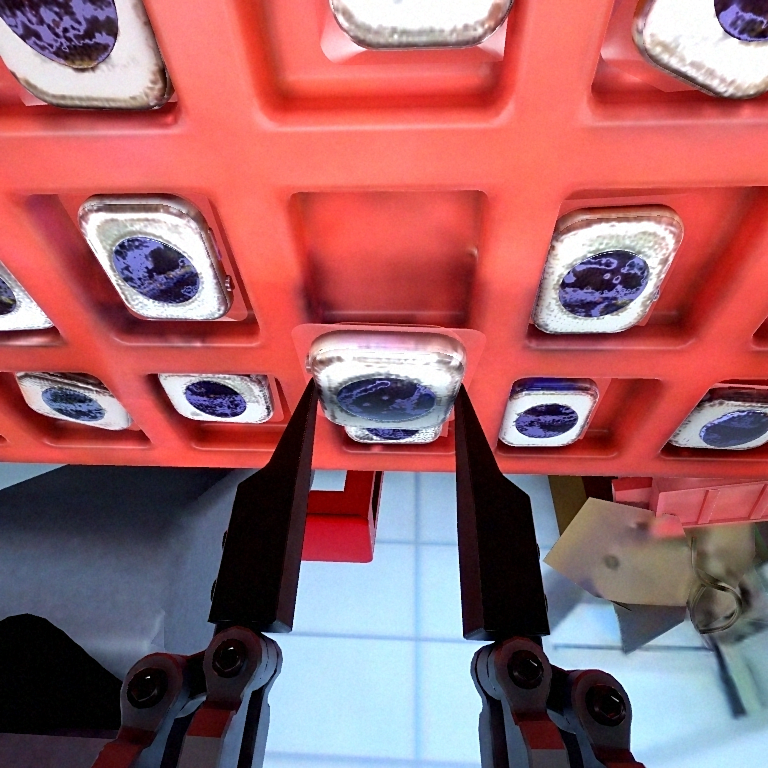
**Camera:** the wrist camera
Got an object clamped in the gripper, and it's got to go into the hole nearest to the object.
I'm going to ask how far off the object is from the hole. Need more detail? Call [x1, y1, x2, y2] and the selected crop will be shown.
[220, 20, 670, 470]
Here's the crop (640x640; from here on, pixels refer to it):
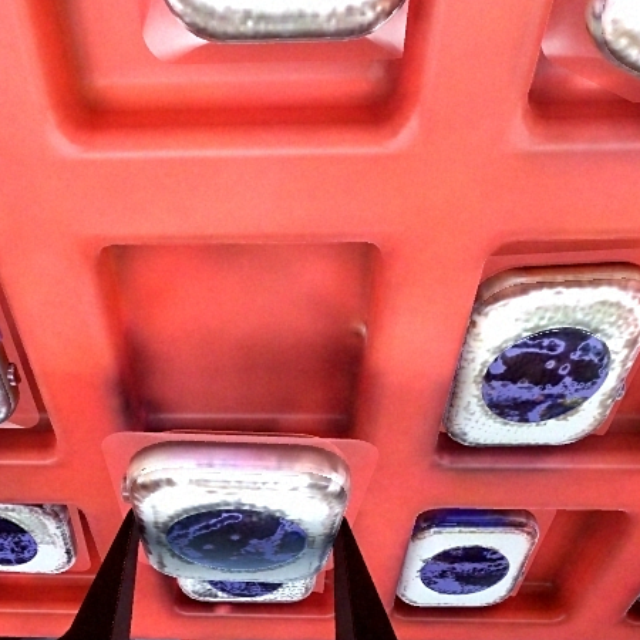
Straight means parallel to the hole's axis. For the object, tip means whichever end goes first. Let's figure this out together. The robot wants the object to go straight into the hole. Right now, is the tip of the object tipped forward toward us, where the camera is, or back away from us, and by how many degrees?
Forward toward us, 11 degrees.
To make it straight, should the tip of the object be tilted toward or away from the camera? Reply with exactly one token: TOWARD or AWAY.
AWAY
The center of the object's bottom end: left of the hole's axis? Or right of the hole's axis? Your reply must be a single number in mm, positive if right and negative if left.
+0.7
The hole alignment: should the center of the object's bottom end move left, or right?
left
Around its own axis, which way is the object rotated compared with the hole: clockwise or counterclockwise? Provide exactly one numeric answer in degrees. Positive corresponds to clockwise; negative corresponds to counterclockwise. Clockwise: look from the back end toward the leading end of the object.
+4
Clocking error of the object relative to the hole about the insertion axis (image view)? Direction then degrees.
CW 4 deg
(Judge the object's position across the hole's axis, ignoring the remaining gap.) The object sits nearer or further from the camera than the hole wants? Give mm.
Further, 5.9 mm.
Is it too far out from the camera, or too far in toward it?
Too far out from the camera, 5.9 mm.
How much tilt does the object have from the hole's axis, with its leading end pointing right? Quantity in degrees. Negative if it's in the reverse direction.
-1
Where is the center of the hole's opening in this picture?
(241, 369)
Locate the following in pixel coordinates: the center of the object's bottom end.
(238, 495)
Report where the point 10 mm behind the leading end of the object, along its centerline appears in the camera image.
(236, 542)
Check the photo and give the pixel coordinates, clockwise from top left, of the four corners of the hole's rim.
(78, 243), (398, 235), (363, 463), (131, 463)
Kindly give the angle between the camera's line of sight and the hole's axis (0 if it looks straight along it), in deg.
38°
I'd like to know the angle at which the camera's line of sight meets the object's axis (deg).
60°
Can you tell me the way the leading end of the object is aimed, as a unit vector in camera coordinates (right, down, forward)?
[0.03, -0.88, 0.47]
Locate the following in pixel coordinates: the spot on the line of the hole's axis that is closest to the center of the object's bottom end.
(235, 474)
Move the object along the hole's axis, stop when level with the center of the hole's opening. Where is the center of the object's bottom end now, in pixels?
(243, 391)
